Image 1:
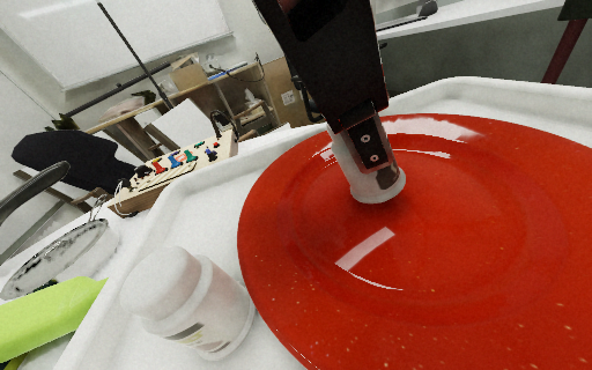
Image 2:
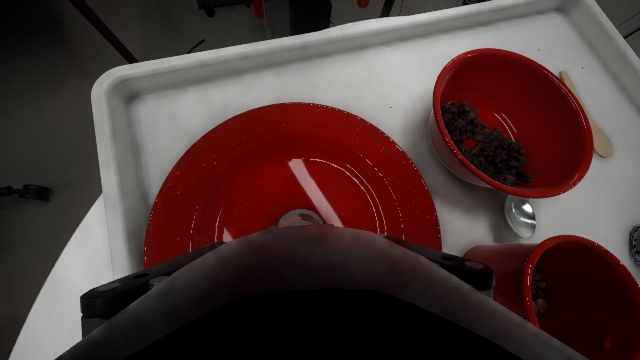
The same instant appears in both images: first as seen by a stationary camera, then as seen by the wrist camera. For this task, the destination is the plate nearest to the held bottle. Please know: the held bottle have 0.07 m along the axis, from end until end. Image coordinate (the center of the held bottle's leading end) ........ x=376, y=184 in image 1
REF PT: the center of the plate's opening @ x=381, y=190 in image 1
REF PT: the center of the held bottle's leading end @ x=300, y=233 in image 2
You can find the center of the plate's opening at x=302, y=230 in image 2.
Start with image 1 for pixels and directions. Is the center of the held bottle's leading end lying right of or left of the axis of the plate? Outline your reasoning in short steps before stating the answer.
Leading end at x=376, y=184, plate at x=381, y=190
Gap along the axis ≈ 5.9 mm
Pushed straight in, it lands at x=376, y=189
Its miss has a component of 4.8 px left
Scale that way ≈ 1.25 px/mm
Offset = 4.8 / 1.25 = 3.8 mm
=> Left
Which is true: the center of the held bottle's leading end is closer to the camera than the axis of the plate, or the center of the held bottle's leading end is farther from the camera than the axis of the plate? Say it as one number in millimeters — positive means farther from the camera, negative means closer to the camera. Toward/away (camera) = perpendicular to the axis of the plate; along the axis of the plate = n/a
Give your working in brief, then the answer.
Leading end at x=376, y=184, plate at x=381, y=190
Gap along the axis ≈ 5.9 mm
Pushed straight in, it lands at x=376, y=189
Its miss has a component of 1.0 px farther from the camera
Scale that way ≈ 0.78 px/mm
Offset = 1.0 / 0.78 = 1.3 mm
=> 1.3
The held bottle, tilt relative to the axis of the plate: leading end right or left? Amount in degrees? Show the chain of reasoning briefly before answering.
Leading end at x=376, y=184
10 mm back along its center line: x=372, y=175
If it were straight, that would be at x=376, y=175
The difference has a component of 3.6 px left
At about 1.31 px/mm, that's 3.6 / 1.31 = 2.7 mm
Its rear end leans asin(2.7 / 10) = 16° that way, so its leading end points right
=> Right, 16°
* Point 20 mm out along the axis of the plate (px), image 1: x=381, y=171
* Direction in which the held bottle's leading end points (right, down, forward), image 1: [0.53, 0.68, 0.51]
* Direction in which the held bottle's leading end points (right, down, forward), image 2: [-0.10, 0.00, 1.00]
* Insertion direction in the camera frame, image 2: [-0.10, 0.27, 0.96]
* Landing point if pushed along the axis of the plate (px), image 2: x=300, y=234
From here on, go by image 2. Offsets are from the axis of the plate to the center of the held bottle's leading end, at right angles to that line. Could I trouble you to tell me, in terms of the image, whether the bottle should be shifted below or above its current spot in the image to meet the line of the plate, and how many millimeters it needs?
Above, 3.5 mm
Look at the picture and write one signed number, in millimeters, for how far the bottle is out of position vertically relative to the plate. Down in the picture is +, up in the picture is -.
+3.5 mm
